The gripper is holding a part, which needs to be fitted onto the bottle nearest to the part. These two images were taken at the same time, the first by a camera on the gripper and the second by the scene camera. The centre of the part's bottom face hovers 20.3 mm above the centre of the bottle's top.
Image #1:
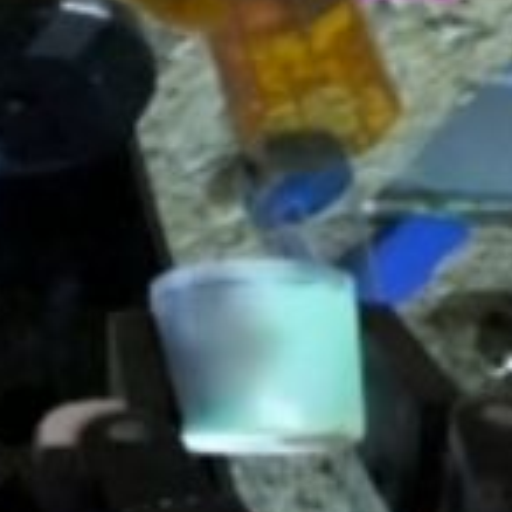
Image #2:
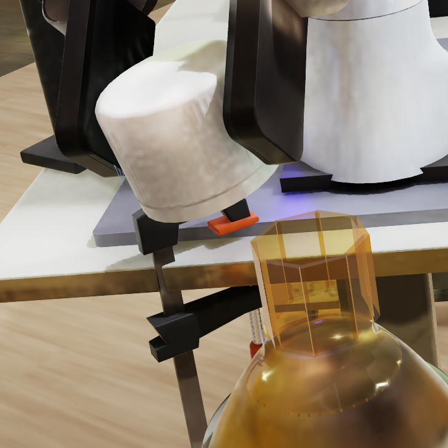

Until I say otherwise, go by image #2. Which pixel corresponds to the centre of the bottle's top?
(309, 238)
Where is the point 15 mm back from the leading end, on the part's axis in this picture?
(183, 116)
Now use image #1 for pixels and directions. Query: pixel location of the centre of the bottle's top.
(320, 129)
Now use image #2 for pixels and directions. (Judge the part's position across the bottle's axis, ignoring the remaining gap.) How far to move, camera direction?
4 mm away from the camera.
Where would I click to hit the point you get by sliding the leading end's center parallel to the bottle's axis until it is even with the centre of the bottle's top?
(229, 260)
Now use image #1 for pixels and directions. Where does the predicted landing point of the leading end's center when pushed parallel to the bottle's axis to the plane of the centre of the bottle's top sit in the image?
(222, 177)
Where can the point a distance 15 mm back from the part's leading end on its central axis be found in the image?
(253, 379)
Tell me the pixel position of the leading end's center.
(250, 285)
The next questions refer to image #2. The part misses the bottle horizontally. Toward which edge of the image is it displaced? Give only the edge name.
left
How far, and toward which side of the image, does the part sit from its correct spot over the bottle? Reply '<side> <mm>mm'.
left 18mm
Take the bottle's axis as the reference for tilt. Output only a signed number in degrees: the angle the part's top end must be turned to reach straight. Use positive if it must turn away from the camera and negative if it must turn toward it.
4
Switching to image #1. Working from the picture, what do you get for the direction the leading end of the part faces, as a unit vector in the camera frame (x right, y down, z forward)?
[0.02, -0.95, 0.32]
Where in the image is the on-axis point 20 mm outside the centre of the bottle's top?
(356, 238)
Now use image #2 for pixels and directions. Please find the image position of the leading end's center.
(212, 176)
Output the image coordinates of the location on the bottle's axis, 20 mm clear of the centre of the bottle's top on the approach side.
(296, 156)
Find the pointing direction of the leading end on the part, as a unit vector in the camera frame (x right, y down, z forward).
[0.32, 0.80, 0.50]
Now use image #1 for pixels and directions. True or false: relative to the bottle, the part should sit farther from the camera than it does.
False
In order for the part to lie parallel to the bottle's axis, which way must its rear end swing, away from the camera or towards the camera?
Towards
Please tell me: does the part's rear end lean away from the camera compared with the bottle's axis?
Yes
